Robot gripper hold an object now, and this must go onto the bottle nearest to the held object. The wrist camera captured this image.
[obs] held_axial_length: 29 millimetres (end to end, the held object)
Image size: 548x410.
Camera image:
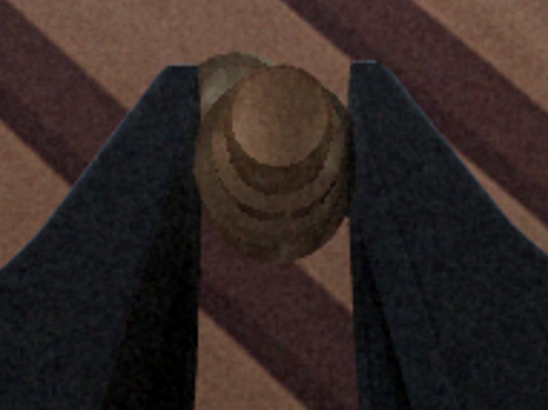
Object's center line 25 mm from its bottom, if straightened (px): (269, 165)
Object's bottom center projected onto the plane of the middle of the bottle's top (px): (279, 186)
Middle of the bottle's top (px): (232, 104)
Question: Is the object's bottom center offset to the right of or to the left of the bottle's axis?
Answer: Right
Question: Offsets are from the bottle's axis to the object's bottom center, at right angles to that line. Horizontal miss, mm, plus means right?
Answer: 5 mm
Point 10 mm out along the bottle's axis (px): (226, 93)
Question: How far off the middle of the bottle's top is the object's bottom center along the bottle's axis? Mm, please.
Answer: Can't tell exactly when looking along the axis: about 7 to 21 mm. A side view would help.
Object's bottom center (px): (276, 181)
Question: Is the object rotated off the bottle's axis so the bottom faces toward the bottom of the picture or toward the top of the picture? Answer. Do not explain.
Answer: Down
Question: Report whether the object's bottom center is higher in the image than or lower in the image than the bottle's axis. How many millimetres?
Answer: Lower, 8 mm
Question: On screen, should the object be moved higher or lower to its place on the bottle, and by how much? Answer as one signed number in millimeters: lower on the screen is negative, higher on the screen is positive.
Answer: +8 mm
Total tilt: 6.2°
